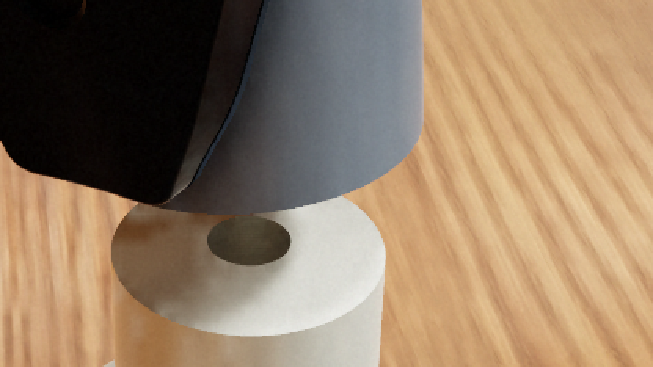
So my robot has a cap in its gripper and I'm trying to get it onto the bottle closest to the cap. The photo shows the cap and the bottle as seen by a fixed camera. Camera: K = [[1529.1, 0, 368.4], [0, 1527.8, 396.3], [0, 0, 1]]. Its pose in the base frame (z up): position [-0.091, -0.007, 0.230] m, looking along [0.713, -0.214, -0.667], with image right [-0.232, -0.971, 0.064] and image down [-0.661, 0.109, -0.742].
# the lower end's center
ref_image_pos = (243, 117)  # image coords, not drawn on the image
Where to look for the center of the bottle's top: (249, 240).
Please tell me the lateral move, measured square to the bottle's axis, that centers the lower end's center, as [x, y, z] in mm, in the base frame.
[-0.3, -0.6, 0.0]

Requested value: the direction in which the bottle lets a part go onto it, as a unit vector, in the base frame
[0.00, 0.00, -1.00]

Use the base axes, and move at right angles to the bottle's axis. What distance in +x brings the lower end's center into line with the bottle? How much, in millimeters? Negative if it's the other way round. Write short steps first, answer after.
Move right ≈ 0.6 mm, along [-0.18, -0.98, 0.00]
Move away from the camera ≈ -0.2 mm, along [0.98, -0.18, 0.00]
x: 0.6 × -0.18 + -0.2 × 0.98 = -0.3 mm
Final answer: -0.3

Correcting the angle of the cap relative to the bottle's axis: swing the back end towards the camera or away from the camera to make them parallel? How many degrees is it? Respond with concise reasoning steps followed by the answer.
If it were straight, the cap would be seen about 58° from end-on
It's seen about 61° from end-on
Its back end leans 61 - 58 = 3° away from the camera, so its lower end points towards the camera
Final answer: Towards, 3°

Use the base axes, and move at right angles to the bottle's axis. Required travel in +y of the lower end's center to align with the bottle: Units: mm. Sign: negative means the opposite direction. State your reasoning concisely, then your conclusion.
Move right ≈ 0.6 mm, along [-0.18, -0.98, 0.00]
Move away from the camera ≈ -0.2 mm, along [0.98, -0.18, 0.00]
y: 0.6 × -0.98 + -0.2 × -0.18 = -0.6 mm
Final answer: -0.6

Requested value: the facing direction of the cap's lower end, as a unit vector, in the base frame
[-0.06, -0.06, -1.00]

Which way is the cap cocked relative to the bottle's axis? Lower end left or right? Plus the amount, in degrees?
Right, 4°

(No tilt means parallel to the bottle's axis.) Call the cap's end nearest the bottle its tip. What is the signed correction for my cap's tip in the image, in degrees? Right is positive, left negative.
-4°
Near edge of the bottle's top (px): (248, 329)
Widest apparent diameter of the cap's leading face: 360 px
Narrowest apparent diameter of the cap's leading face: 177 px
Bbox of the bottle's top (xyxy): [110, 164, 387, 328]
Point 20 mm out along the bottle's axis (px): (251, 53)
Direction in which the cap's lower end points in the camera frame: [0.01, 0.77, 0.63]
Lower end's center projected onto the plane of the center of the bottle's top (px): (242, 239)
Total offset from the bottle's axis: 0.7 mm
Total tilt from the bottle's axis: 5°
